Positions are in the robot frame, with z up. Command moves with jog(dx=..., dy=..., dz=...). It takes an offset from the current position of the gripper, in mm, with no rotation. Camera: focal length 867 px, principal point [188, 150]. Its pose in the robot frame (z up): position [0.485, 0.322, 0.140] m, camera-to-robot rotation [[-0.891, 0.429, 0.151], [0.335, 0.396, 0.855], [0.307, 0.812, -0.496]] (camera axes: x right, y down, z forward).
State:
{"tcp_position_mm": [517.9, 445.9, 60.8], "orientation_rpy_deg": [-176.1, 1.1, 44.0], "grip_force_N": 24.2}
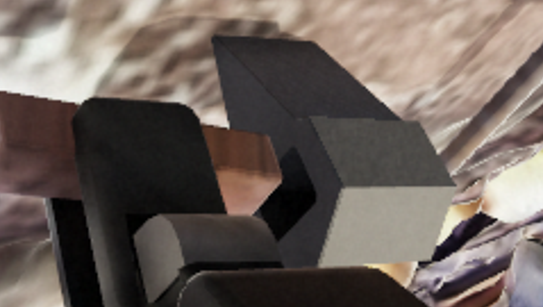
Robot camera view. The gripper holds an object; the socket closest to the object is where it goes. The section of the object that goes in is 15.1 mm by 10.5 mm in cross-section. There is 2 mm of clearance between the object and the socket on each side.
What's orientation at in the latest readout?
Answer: [-176.1, 1.1, 44.0]
